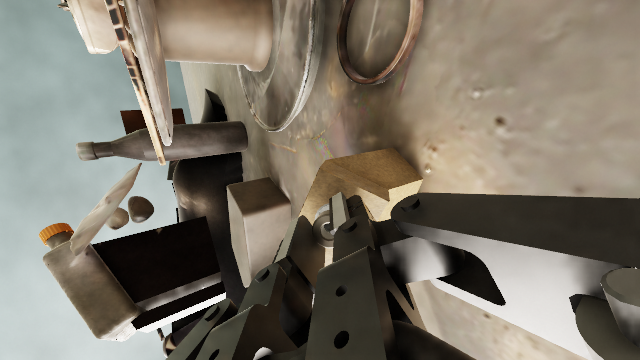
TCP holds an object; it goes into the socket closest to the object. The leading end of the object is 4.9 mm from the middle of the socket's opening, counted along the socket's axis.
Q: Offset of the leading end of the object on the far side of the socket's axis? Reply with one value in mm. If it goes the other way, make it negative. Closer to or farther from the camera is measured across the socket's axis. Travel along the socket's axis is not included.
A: -0.5
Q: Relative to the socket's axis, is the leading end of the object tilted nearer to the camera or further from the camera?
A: further
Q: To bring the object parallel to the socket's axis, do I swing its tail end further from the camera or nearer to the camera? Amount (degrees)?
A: further, 14°
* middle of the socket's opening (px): [335, 222]
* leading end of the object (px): [331, 225]
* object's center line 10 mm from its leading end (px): [329, 231]
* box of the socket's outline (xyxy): [316, 204, 356, 239]
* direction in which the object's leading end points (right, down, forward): [0.16, -0.09, 0.98]
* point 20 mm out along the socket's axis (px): [328, 243]
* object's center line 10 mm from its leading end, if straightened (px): [327, 235]
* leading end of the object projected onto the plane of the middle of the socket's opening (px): [333, 220]
